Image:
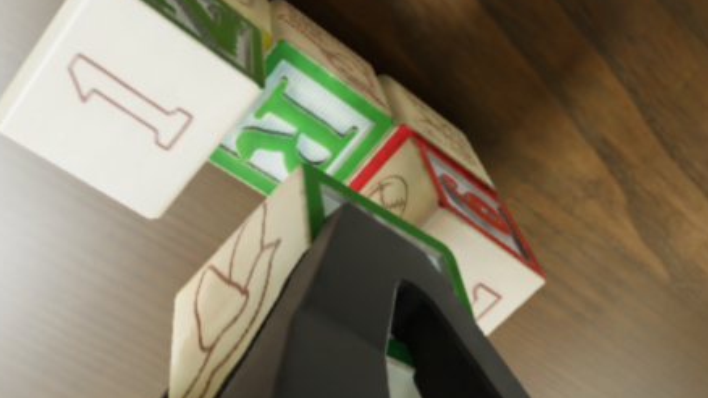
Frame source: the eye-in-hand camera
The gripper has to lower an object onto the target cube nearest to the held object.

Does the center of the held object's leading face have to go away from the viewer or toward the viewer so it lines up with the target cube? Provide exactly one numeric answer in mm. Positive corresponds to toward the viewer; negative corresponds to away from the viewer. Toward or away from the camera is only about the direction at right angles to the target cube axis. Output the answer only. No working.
-0.5
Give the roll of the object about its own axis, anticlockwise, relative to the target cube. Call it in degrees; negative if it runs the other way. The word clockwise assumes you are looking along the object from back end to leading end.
-1
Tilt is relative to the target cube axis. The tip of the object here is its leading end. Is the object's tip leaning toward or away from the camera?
It's leaning toward the camera.
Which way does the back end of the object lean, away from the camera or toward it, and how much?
Away from the camera, 10 degrees.
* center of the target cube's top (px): (296, 137)
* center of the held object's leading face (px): (315, 267)
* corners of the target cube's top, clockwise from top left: (280, 34), (400, 121), (310, 225), (191, 153)
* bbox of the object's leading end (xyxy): [176, 155, 452, 354]
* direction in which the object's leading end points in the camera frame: [-0.14, -0.66, 0.74]
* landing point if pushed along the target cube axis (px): (297, 134)
